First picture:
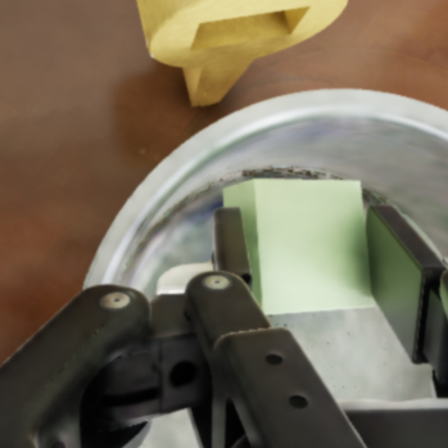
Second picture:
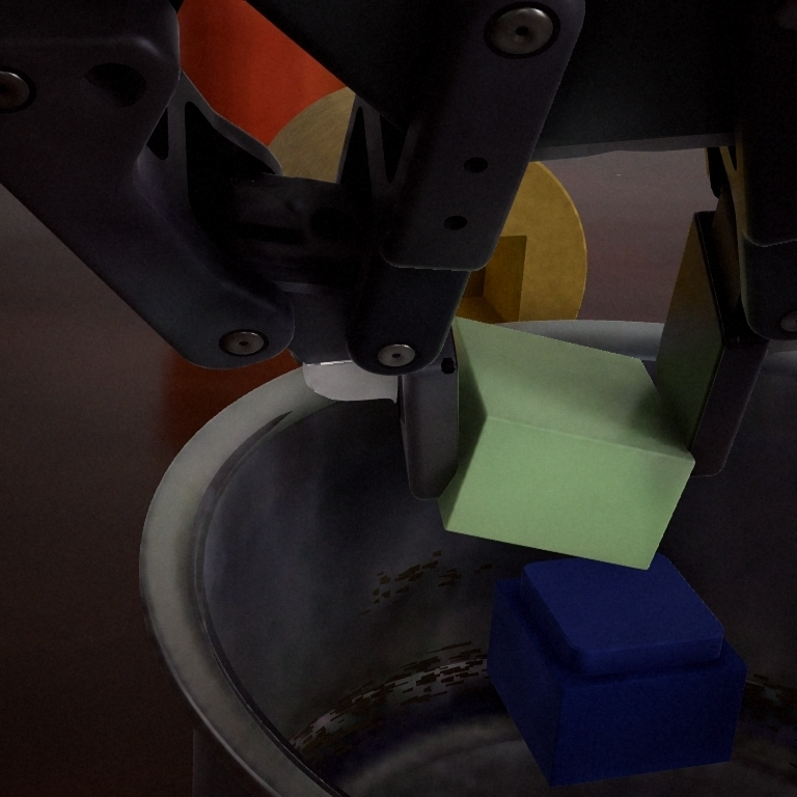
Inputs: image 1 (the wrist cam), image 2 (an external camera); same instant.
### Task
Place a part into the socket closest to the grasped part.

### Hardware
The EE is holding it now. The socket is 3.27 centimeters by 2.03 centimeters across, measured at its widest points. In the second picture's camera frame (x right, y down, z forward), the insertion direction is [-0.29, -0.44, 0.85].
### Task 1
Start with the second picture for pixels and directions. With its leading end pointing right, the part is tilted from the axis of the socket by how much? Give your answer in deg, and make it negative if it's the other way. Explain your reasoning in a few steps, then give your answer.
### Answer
Leading end at (528, 389)
30 mm back along its center line: (567, 490)
If it were straight, that would be at (605, 482)
The difference has a component of 37.4 px left
At about 6.61 px/mm, that's 37.4 / 6.61 = 5.7 mm
Its back end leans asin(5.7 / 30) = 11° that way, so its leading end points right
=> 11
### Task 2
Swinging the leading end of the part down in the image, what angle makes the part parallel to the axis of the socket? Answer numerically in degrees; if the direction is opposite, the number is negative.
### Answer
1
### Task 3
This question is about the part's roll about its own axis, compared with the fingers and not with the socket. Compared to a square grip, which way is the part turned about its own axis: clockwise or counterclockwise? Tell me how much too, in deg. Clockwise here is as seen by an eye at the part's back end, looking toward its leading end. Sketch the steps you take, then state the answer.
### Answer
Across its leading end, its midline runs from (434, 368) to (619, 409)
Square in the fingers, that would run from (430, 399) to (626, 379)
So it's rolled about 20° clockwise
=> Clockwise, 20 deg
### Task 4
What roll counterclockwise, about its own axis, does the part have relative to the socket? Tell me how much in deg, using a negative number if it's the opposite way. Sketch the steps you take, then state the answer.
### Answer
Across its leading end, its midline runs from (434, 368) to (619, 409)
Matched to the socket, that would run from (430, 388) to (625, 390)
So it's rolled about 13° clockwise
=> -13
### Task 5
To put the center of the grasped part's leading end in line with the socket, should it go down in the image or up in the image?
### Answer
Down
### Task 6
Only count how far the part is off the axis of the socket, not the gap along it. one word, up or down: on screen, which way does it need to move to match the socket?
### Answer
down
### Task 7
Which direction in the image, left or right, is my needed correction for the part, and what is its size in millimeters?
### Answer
Right, 0.8 mm
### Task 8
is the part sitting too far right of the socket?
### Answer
no
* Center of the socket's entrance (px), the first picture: (248, 29)
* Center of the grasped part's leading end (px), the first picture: (290, 184)
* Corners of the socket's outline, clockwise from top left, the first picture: (199, 23), (311, 6), (290, 34), (189, 51)
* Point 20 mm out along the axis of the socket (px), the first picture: (265, 93)
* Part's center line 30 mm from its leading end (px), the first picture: (299, 302)
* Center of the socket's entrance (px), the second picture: (439, 290)
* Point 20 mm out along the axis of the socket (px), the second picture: (476, 334)
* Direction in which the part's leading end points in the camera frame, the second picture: [-0.11, -0.48, 0.87]
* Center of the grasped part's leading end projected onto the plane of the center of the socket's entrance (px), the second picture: (436, 278)
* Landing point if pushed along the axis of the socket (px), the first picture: (247, 26)
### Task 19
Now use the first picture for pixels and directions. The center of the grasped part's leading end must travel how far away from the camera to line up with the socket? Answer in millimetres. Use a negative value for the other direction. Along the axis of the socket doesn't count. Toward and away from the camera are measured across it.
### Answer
2.7
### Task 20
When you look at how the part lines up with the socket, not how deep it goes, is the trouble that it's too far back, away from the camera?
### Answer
No
